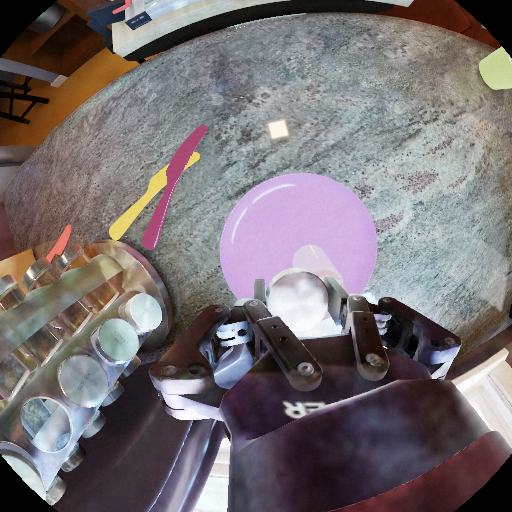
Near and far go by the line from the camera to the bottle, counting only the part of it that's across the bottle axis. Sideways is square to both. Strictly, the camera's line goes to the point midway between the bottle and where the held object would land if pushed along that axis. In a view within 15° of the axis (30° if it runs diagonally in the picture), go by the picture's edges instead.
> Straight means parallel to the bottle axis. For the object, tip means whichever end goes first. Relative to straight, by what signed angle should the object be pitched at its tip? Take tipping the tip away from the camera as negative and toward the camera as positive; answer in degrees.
+9°
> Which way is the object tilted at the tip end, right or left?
Left
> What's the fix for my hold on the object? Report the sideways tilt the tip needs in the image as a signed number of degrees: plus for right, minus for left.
7°
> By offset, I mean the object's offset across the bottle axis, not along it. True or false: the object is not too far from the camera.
True
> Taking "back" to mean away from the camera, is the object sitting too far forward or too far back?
too far forward
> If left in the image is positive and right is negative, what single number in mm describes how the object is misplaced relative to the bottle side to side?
+22.4 mm
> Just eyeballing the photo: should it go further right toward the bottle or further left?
It should go further right.
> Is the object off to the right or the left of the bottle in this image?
The left
